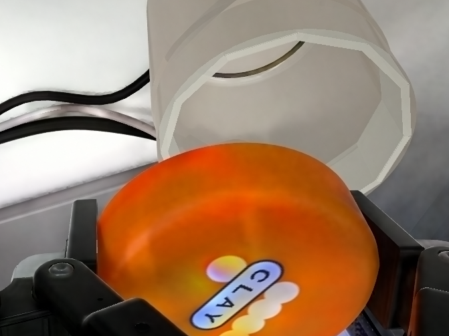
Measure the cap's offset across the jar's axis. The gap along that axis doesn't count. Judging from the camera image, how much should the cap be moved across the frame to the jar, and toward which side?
21.7 mm toward the right
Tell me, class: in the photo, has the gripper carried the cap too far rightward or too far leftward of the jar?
It has carried it too far leftward.
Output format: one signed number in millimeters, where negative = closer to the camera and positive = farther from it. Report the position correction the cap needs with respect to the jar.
-18.8
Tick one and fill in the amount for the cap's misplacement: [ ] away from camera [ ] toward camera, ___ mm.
Away from camera, 18.8 mm
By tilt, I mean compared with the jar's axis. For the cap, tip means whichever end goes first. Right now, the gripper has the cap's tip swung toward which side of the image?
Left
